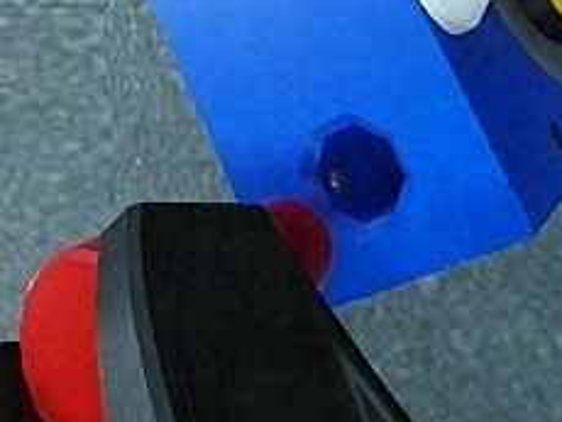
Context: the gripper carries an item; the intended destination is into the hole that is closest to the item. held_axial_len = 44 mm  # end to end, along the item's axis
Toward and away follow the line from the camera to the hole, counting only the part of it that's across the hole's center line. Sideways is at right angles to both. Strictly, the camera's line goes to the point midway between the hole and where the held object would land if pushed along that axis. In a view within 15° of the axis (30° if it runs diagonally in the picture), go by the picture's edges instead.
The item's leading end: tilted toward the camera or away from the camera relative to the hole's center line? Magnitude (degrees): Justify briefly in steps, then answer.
If it were straight, the item would be seen about 39° from end-on
It's seen about 40° from end-on
Its rear end leans 40 - 39 = 1° away from the camera, so its leading end points toward the camera
Final answer: 1° toward
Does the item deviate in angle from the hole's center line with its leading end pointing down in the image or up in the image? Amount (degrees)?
2° down
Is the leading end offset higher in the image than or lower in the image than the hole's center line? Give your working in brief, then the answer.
Leading end at x=301, y=239, hole at x=353, y=177
Gap along the axis ≈ 17.7 mm
Pushed straight in, it lands at x=354, y=203
Its miss has a component of 22.5 px down in the image
Scale that way ≈ 5.74 px/mm
Offset = 22.5 / 5.74 = 3.9 mm
Final answer: lower
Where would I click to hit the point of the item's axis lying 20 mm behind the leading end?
x=221, y=286
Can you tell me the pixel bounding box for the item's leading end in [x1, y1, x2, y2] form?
[267, 197, 337, 281]
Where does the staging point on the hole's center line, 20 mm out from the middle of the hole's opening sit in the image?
x=293, y=214
